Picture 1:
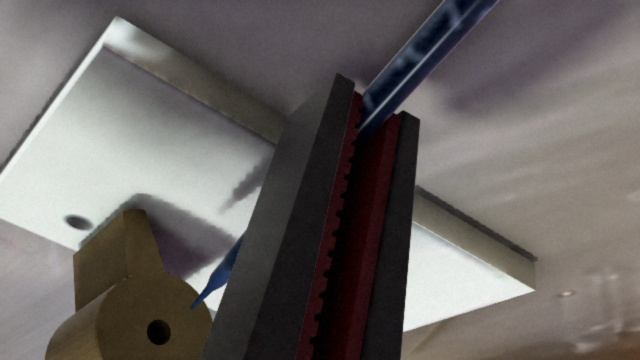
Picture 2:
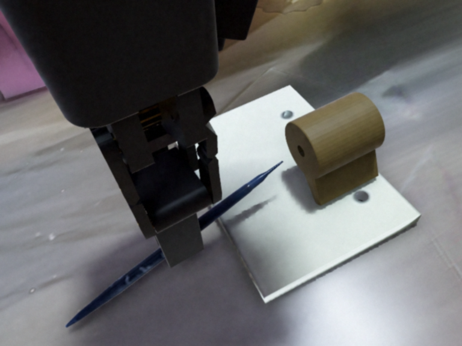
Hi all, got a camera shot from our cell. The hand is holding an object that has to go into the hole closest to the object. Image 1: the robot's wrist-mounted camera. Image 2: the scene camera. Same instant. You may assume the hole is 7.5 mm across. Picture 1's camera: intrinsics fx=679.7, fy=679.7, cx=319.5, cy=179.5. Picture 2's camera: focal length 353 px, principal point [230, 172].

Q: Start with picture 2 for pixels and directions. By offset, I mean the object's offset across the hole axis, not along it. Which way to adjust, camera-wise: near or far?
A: Near.

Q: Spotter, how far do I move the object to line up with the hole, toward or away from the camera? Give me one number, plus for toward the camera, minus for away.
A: +6.9 mm

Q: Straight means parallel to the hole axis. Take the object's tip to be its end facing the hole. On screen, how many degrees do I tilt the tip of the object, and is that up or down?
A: 11°, down

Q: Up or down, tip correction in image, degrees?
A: Down 11°

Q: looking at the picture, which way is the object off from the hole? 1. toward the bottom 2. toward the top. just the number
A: 1

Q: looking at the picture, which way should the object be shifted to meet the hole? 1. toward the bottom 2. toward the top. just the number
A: 2

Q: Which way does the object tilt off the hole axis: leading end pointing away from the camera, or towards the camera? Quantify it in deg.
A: towards, 7 degrees

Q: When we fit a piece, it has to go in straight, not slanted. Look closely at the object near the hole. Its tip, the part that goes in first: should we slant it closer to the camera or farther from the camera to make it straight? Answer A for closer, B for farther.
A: B
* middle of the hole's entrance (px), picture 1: [159, 332]
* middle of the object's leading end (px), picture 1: [191, 308]
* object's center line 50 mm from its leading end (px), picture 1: [278, 211]
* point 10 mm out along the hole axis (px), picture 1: [174, 324]
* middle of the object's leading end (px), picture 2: [282, 161]
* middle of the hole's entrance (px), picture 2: [301, 151]
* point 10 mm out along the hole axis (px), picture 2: [286, 158]
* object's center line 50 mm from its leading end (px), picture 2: [217, 211]
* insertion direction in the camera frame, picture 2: [0.89, -0.43, 0.16]
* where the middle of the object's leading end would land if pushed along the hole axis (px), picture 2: [297, 153]
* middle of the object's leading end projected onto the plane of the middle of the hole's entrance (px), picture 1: [174, 317]
